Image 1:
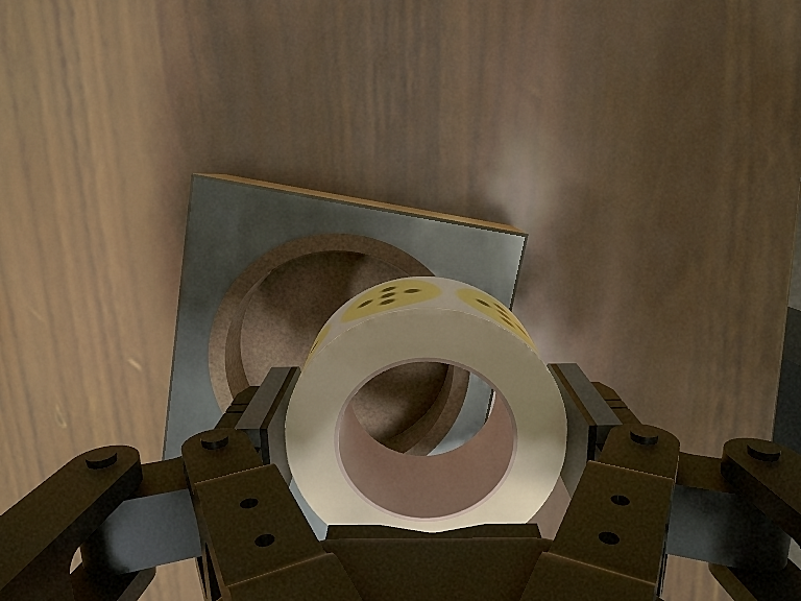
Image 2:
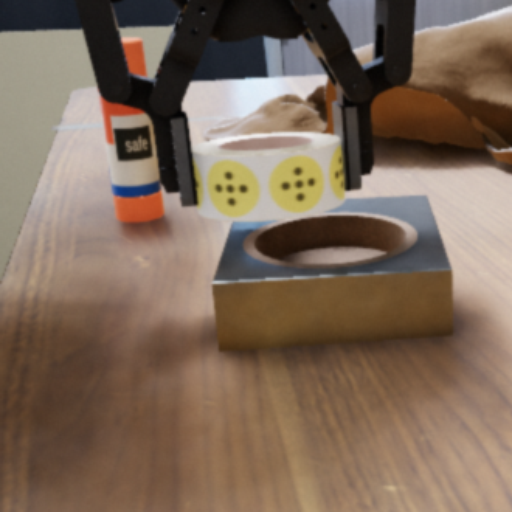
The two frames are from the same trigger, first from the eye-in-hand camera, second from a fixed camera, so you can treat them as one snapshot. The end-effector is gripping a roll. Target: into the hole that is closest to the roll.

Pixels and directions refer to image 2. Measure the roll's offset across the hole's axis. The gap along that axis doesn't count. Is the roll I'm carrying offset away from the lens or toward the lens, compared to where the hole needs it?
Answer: It's offset toward the lens.

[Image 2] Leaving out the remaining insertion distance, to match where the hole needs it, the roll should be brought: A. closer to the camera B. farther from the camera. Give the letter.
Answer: B

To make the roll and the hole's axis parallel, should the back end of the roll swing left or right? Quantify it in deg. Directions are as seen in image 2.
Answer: right, 1 deg

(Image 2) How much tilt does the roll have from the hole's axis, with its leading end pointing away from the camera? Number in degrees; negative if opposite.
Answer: -5

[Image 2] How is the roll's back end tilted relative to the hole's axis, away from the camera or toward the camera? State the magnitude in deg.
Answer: away, 5 deg

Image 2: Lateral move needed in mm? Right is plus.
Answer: 24.5 mm

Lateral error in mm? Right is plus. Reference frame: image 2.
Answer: -24.5 mm
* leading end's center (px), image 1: (422, 390)
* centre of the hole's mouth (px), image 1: (338, 364)
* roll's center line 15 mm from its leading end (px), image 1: (424, 417)
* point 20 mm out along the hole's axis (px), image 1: (329, 387)
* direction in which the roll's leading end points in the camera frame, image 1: [0.01, -0.28, 0.96]
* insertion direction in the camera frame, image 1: [0.02, -0.20, 0.98]
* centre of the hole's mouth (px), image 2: (331, 237)
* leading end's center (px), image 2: (272, 205)
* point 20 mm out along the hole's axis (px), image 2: (328, 195)
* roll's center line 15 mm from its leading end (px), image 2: (269, 171)
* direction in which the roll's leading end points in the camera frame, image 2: [0.04, 0.96, 0.26]
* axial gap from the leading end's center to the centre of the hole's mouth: 17.6 mm
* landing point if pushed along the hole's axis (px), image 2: (276, 242)
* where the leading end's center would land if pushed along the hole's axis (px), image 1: (421, 370)

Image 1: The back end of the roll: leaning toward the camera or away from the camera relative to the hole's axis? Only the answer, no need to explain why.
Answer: away

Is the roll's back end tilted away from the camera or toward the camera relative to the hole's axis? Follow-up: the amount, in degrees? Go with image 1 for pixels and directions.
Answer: away, 5 deg
